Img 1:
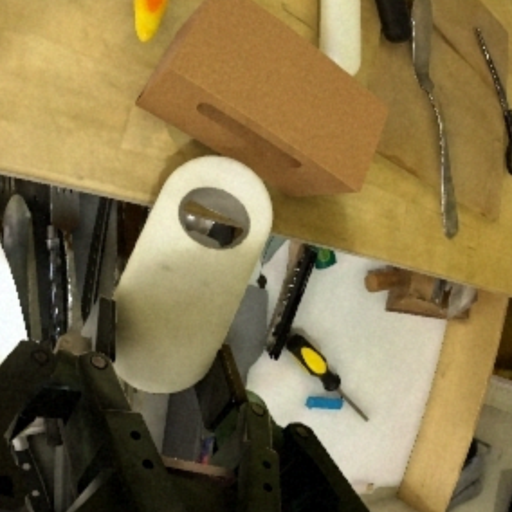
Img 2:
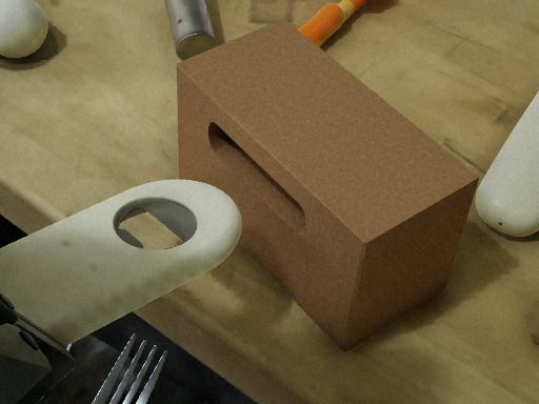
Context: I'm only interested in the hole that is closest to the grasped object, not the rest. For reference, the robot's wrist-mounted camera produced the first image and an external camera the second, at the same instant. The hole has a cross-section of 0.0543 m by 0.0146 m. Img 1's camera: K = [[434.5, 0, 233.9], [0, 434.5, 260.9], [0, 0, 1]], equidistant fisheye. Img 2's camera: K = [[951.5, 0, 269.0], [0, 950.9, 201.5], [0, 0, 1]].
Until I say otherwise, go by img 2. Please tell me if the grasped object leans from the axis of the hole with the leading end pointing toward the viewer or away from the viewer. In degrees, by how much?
0°

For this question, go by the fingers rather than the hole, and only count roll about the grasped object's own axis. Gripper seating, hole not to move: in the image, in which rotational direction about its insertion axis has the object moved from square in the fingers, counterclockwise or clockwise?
Counterclockwise

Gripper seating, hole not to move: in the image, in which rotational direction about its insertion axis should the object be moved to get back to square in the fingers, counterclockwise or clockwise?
Clockwise

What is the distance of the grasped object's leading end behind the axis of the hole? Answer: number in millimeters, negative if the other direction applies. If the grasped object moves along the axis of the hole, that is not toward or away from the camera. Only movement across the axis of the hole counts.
+1.3

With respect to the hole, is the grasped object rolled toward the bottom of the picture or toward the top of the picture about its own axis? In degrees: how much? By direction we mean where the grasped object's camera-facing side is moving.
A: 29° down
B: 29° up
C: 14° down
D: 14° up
D

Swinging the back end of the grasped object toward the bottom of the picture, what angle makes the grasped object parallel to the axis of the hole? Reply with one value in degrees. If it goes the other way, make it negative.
0

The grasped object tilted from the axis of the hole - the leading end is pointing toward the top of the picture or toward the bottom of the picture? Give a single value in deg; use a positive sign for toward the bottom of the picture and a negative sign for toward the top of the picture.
0

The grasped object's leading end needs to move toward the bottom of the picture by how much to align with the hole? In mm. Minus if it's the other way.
-2.2
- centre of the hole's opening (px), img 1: (250, 137)
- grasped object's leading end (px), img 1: (238, 162)
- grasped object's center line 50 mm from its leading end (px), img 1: (190, 268)
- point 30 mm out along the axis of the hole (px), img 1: (222, 197)
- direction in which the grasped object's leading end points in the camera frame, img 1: [0.40, -0.91, 0.11]
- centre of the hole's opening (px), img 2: (254, 177)
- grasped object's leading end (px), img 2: (227, 198)
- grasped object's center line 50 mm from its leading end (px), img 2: (95, 265)
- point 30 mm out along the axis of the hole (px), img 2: (180, 215)
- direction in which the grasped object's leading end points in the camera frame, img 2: [0.79, -0.41, 0.45]
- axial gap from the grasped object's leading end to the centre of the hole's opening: 12.0 mm
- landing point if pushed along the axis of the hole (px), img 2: (256, 183)
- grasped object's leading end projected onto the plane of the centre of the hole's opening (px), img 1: (249, 139)

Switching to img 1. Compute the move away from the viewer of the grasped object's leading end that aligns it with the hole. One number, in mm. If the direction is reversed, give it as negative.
-2.5
